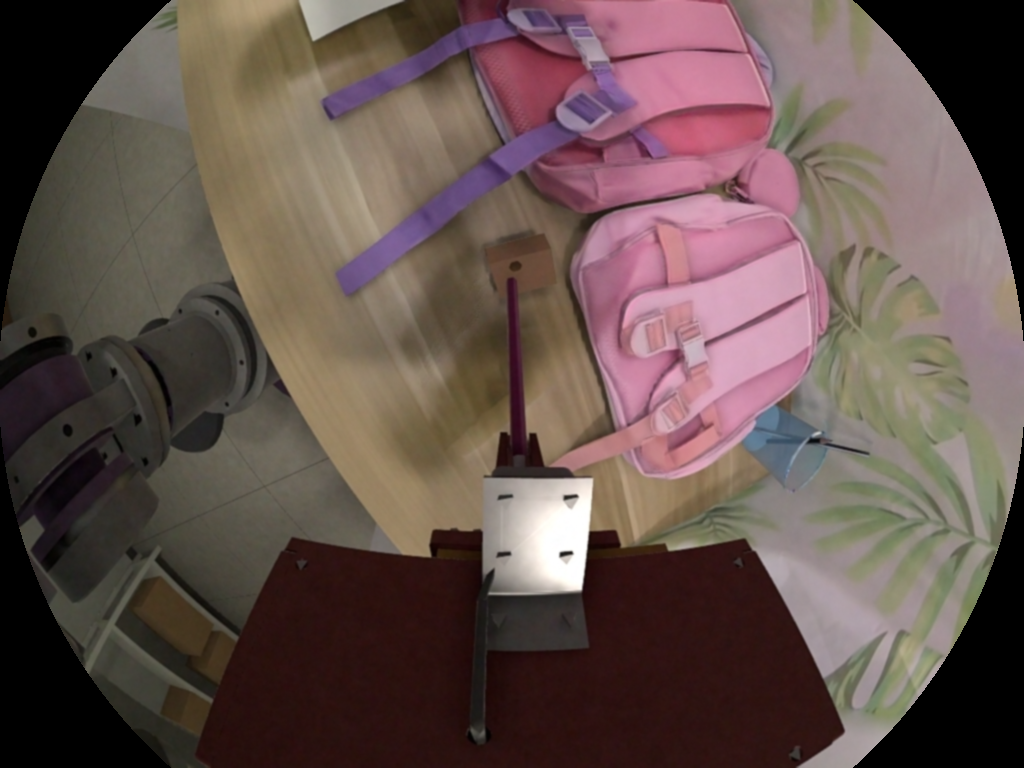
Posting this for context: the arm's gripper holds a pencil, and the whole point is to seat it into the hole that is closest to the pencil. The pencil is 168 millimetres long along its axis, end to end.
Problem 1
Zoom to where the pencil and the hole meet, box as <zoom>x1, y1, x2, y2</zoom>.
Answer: <zoom>470, 220, 570, 320</zoom>
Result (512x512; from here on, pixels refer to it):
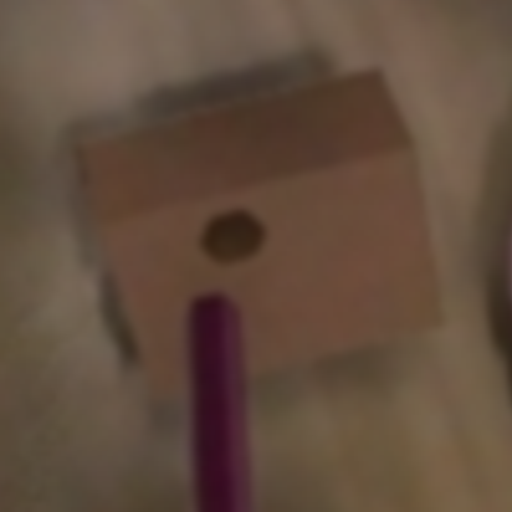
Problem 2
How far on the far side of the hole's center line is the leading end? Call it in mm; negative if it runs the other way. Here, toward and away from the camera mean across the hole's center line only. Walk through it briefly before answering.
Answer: Leading end at (212, 313), hole at (232, 237)
Gap along the axis ≈ 11.5 mm
Pushed straight in, it lands at (200, 267)
Its miss has a component of 20.3 px away from the camera
Scale that way ≈ 5.14 px/mm
Offset = 20.3 / 5.14 = 3.9 mm
Answer: 3.9
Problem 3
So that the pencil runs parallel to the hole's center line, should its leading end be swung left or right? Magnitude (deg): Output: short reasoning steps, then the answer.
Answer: Leading end at (212, 313)
30 mm back along its center line: (218, 436)
If it were straight, that would be at (248, 447)
The difference has a component of 25.9 px left
At about 7.35 px/mm, that's 25.9 / 7.35 = 3.5 mm
Its back end leans asin(3.5 / 30) = 7° that way, so its leading end points right
Answer: Left, 7°
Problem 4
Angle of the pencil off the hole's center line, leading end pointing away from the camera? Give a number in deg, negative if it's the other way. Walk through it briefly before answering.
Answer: If it were straight, the pencil would be seen about 40° from end-on
It's seen about 34° from end-on
Its back end leans 40 - 34 = 6° toward the camera, so its leading end points away from the camera
Answer: 6
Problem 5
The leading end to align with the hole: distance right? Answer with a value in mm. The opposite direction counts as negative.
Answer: 6.0
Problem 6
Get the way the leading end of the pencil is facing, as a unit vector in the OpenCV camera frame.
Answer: [-0.03, -0.77, 0.63]
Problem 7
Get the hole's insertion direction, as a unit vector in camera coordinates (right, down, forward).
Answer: [-0.16, -0.81, 0.56]
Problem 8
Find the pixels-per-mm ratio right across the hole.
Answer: 6.6
